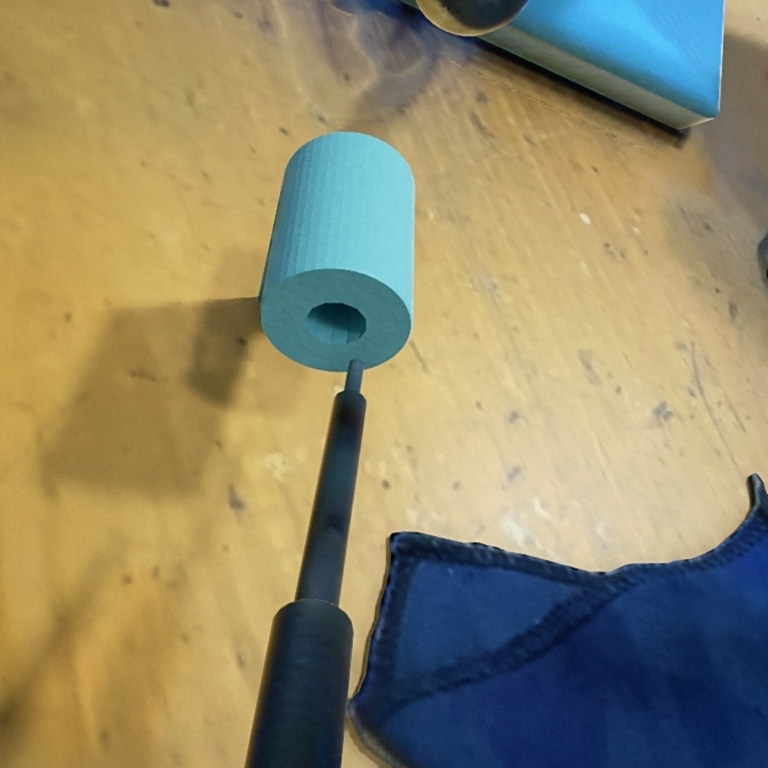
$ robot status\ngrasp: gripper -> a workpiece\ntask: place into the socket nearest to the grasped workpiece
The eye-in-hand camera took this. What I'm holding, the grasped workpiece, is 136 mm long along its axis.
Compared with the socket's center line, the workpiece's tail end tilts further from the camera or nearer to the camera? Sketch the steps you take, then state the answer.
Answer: If it were straight, the workpiece would be seen about 49° from end-on
It's seen about 35° from end-on
Its tail end leans 49 - 35 = 14° nearer to the camera, so its leading end points further from the camera
=> nearer
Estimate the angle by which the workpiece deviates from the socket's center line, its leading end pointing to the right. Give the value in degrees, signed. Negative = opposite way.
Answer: 3
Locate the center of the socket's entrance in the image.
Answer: (336, 324)
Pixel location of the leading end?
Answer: (356, 365)
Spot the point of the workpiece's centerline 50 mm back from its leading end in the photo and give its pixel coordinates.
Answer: (314, 656)
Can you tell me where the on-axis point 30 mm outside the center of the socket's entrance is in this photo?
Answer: (320, 492)
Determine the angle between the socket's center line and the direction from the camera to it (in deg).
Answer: 47°
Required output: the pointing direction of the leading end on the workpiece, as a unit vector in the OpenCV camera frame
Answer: [0.06, -0.59, 0.81]
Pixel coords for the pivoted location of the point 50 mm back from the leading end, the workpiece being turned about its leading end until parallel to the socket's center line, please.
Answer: (331, 714)
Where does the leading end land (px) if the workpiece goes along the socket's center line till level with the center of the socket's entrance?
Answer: (359, 325)
